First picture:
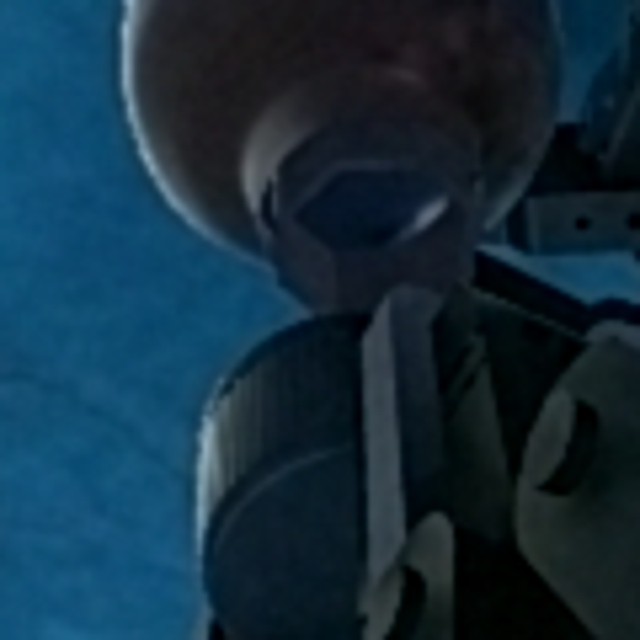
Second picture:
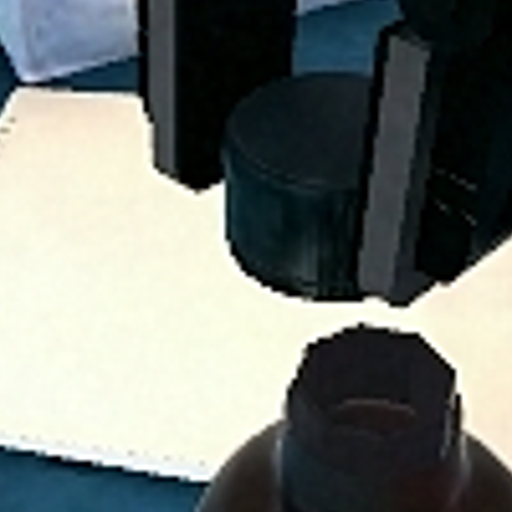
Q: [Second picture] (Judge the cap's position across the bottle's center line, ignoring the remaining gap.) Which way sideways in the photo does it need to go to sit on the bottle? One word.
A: right
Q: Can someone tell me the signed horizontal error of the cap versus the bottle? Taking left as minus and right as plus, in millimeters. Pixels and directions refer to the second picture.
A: -7.0 mm
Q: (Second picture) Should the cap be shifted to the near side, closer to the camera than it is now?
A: Yes
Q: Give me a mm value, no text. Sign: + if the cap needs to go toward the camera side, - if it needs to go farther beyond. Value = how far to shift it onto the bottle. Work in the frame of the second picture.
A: 6.3
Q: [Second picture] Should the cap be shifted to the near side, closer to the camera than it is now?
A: Yes
